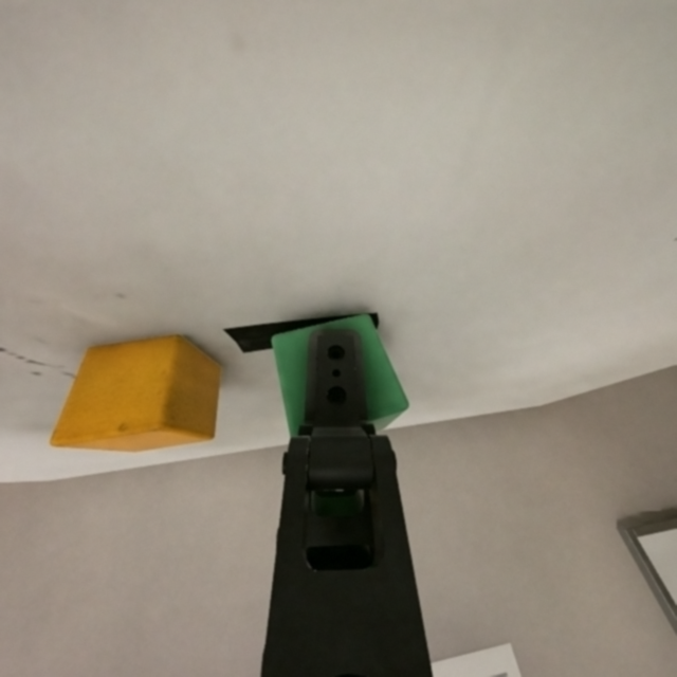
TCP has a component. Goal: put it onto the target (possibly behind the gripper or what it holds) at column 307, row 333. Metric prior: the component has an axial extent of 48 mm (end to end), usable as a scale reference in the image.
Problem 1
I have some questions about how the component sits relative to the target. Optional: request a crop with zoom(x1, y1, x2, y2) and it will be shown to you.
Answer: zoom(140, 130, 500, 490)
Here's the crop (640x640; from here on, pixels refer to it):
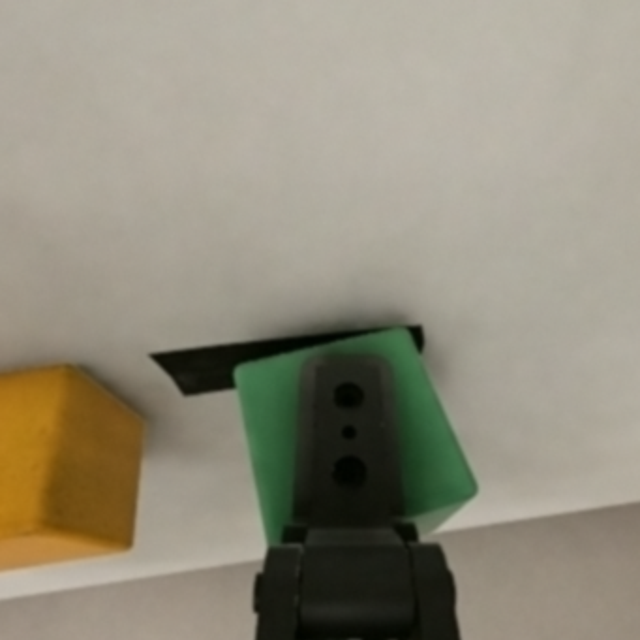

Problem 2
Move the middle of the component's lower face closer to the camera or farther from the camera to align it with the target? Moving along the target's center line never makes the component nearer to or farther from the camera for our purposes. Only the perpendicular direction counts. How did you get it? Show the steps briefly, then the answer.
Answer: Leading end at [324, 384], target at [298, 361]
Gap along the axis ≈ 12.6 mm
Pushed straight on, it lands at [320, 350]
Its miss has a component of 9.3 px closer to the camera
Scale that way ≈ 1.58 px/mm
Offset = 9.3 / 1.58 = 5.9 mm
So: farther

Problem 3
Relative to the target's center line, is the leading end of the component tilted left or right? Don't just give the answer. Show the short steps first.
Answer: Leading end at [324, 384]
10 mm back along its center line: [333, 413]
If it were straight, that would be at [328, 414]
The difference has a component of 5.1 px right
At about 3.36 px/mm, that's 5.1 / 3.36 = 1.5 mm
Its rear end leans asin(1.5 / 10) = 9° that way, so its leading end points left
So: left
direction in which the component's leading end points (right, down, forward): [-0.29, -0.83, 0.47]
